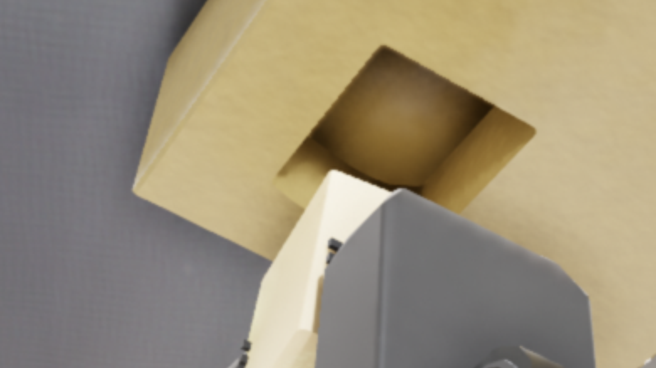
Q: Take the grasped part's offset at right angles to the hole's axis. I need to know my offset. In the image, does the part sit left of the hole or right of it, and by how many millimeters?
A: Left of it, 1.9 mm
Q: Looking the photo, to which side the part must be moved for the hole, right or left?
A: Right
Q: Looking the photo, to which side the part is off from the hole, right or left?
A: Left
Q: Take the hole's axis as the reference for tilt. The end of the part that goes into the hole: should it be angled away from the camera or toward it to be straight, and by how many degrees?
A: Away from the camera, 4°
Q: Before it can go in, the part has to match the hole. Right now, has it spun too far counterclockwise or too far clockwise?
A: counterclockwise
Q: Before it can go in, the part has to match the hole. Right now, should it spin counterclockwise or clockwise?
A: clockwise
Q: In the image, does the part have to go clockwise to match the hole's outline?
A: Yes.
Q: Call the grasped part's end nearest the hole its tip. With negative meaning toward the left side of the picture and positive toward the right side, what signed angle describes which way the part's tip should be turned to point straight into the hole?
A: -4°
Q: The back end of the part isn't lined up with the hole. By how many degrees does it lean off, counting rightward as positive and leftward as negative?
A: -4°
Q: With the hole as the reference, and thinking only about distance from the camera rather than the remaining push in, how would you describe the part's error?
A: Further from the camera than the target
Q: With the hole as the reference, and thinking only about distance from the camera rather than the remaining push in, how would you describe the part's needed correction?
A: Closer to the camera
